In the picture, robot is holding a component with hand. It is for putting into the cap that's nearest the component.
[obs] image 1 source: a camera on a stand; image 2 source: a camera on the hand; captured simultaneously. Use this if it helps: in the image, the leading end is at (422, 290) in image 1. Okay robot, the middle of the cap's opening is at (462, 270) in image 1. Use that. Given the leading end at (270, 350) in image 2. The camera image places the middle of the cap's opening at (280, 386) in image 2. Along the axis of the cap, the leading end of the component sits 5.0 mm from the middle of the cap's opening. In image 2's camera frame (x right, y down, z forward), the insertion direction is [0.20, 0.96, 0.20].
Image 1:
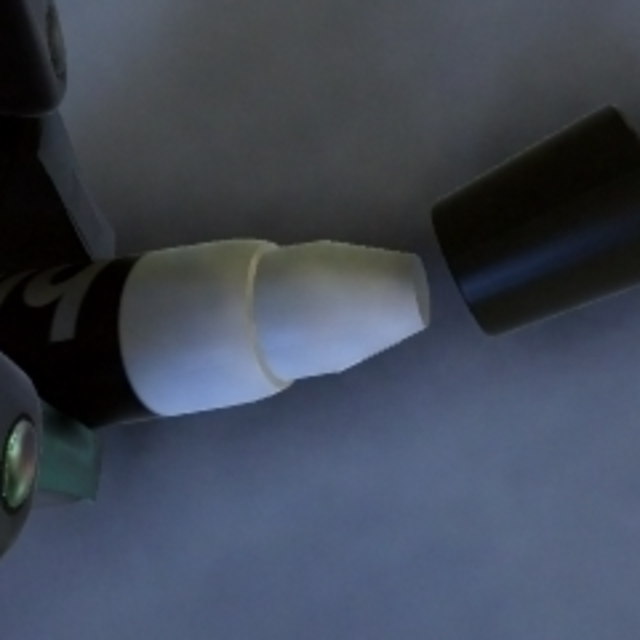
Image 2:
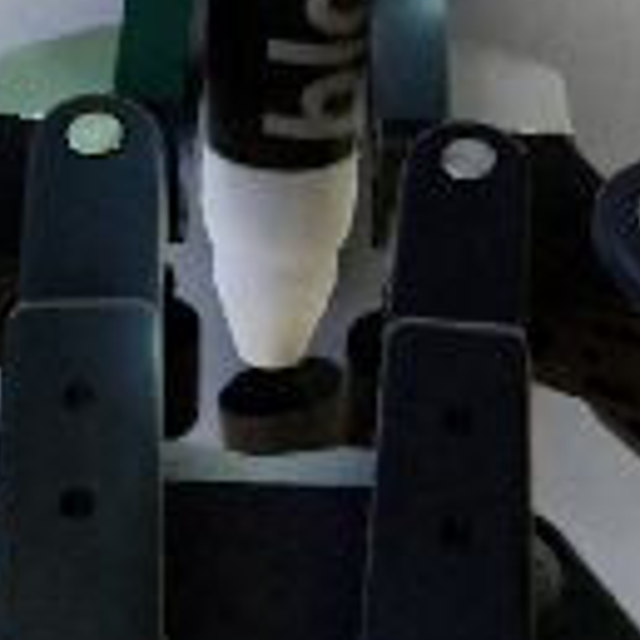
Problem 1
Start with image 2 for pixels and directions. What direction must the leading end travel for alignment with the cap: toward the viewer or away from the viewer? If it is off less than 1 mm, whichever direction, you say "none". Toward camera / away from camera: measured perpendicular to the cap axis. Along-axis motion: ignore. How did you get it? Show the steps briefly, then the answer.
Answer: Image 2: leading end at (270, 350), cap at (280, 386)
Image 1: leading end at (422, 290), cap at (462, 270)
Let g be the gap along the axis, d the offset away from image 2's camera, and s the offset to the right in image 2
s ≈ -0.1 mm
In image 2 it looks 4.5 mm out along the axis: 0.89 g + 0.45 d = 4.5
In image 1 it looks 4.9 mm out along the axis: 0.99 g - 0.13 d - 0.07 s = 4.9
Solving: g = 5.0 mm, d = 0.2 mm
So: none

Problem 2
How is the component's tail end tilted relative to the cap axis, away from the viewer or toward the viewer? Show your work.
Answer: If it were straight, the component would be seen about 65° from end-on
It's seen about 57° from end-on
Its tail end leans 65 - 57 = 8° toward the viewer, so its leading end points away from the viewer
So: toward

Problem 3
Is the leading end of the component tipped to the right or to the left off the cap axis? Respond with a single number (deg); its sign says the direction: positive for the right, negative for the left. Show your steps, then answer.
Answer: Leading end at (270, 350)
30 mm back along its center line: (281, 124)
If it were straight, that would be at (218, 118)
The difference has a component of 59.4 px to the right
At about 8.59 px/mm, that's 59.4 / 8.59 = 6.9 mm
Its tail end leans asin(6.9 / 30) = 13° that way, so its leading end points to the left
So: -13
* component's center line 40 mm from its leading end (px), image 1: (66, 348)
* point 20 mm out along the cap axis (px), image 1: (298, 346)
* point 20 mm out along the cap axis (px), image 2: (246, 235)
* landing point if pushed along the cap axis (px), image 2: (279, 386)
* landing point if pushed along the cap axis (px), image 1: (463, 271)

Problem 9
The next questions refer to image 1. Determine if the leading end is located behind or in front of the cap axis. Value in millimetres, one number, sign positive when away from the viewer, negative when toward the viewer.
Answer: 0.0
